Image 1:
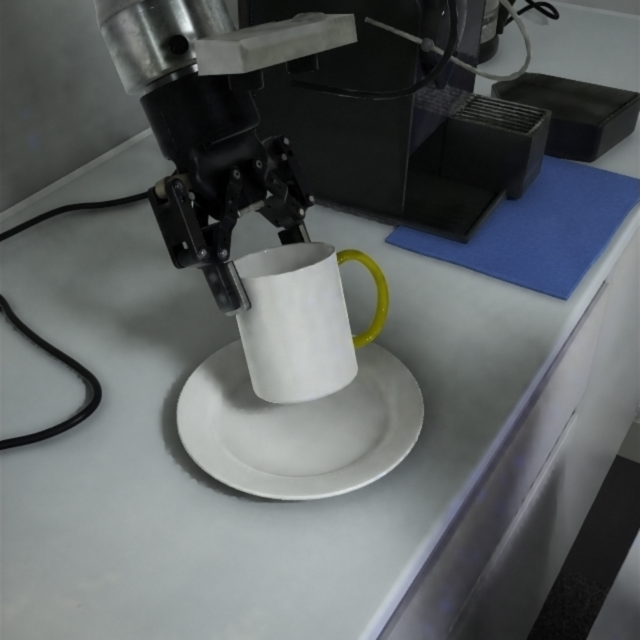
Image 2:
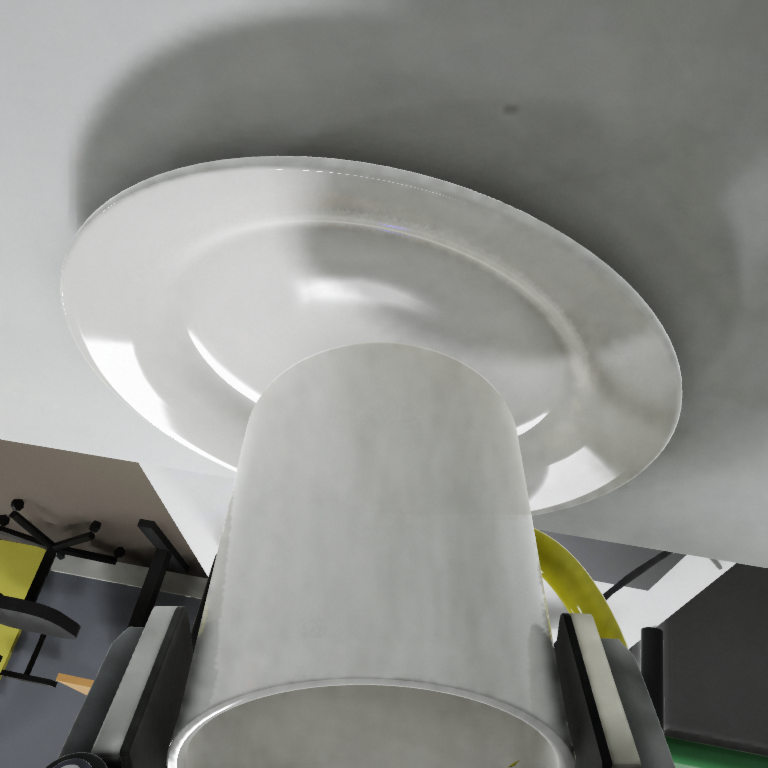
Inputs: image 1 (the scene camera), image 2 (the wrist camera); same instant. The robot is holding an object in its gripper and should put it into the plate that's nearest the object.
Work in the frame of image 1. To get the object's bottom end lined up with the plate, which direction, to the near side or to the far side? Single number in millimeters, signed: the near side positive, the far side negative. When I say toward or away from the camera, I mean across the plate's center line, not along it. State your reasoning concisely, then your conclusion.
Image 1: leading end at (306, 381), plate at (300, 402)
Image 2: leading end at (381, 444), plate at (360, 399)
Let g be the gap along the axis, d the offset away from image 1's camera, and s the offset to the right in image 1
s ≈ 5.2 mm
In image 1 it looks 16.3 mm out along the axis: 0.73 g + 0.68 d = 16.3
In image 2 it looks 11.8 mm out along the axis: 0.87 g - 0.34 d + 0.35 s = 11.8
Solving: g = 14.7 mm, d = 8.2 mm
So: 8.2
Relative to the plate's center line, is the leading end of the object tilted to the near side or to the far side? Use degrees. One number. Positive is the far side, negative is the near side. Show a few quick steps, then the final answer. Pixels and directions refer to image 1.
If it were straight, the object would be seen about 48° from end-on
It's seen about 67° from end-on
Its rear end leans 67 - 48 = 19° to the far side, so its leading end points to the near side
So: -19
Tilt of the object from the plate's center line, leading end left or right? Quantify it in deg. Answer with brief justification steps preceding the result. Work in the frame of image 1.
Leading end at (306, 381)
50 mm back along its center line: (293, 320)
If it were straight, that would be at (304, 329)
The difference has a component of 11.4 px left
At about 1.36 px/mm, that's 11.4 / 1.36 = 8.4 mm
Its rear end leans asin(8.4 / 50) = 10° that way, so its leading end points right
So: 10° right
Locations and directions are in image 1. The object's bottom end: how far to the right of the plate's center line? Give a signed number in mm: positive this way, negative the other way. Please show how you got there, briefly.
Leading end at (306, 381), plate at (300, 402)
Gap along the axis ≈ 14.7 mm
Pushed straight in, it lands at (306, 395)
Its miss has a component of 6.8 px right
Scale that way ≈ 1.3 px/mm
Offset = 6.8 / 1.3 = 5.2 mm
So: 5.2
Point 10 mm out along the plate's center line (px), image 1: (299, 393)
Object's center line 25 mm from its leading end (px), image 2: (379, 507)
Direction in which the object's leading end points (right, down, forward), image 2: [0.02, -0.64, 0.77]
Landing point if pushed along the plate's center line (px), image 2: (390, 403)
